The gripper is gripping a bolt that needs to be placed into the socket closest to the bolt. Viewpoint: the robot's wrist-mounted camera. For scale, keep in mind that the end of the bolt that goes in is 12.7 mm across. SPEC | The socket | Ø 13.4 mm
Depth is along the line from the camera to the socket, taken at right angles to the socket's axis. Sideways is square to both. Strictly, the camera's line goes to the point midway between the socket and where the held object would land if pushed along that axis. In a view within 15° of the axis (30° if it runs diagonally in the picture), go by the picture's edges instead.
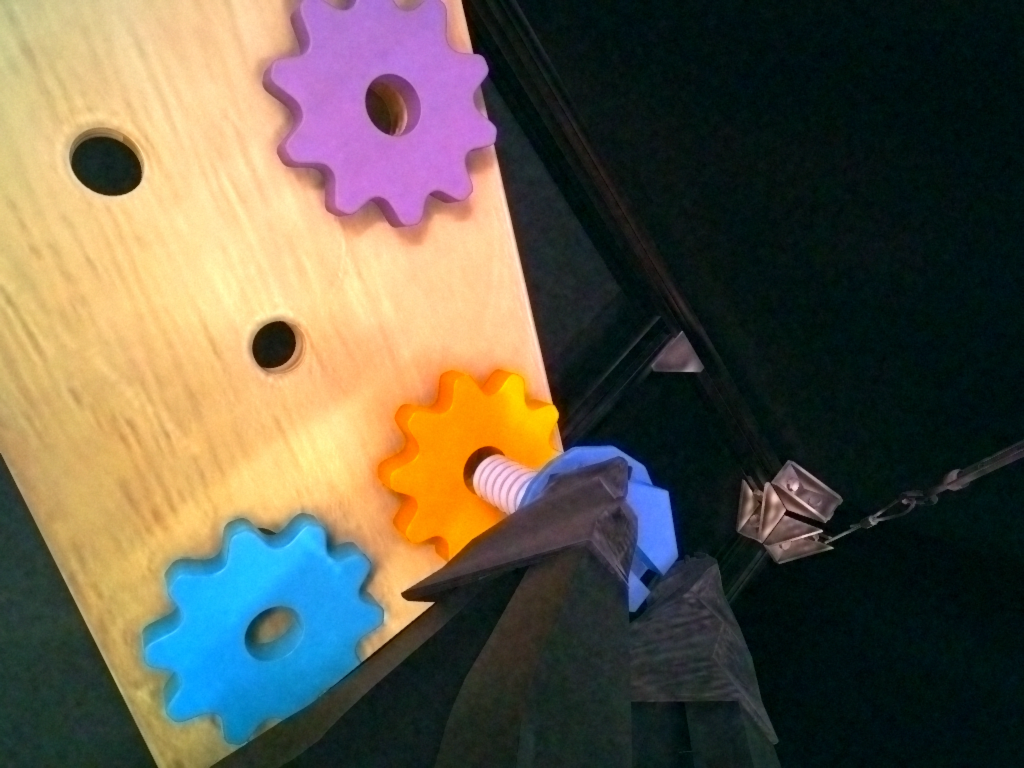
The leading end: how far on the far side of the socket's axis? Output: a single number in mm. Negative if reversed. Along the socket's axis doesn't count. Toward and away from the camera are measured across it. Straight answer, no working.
0
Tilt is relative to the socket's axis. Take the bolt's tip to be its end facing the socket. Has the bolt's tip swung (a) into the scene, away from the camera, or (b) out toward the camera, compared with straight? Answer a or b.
a
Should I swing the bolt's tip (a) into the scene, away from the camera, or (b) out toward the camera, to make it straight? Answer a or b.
b
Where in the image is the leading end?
(492, 474)
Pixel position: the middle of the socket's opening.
(486, 471)
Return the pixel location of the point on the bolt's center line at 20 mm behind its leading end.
(527, 492)
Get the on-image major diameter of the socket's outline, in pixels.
51 px
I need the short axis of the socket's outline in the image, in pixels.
42 px
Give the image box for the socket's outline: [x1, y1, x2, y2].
[463, 446, 508, 495]
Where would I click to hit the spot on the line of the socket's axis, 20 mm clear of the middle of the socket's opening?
(526, 492)
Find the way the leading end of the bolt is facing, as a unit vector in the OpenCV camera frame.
[-0.44, -0.10, 0.89]
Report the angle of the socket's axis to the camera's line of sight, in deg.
33°
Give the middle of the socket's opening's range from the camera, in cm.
18.5 cm
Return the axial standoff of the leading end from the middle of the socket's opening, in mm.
4 mm
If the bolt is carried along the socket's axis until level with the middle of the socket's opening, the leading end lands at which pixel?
(485, 470)
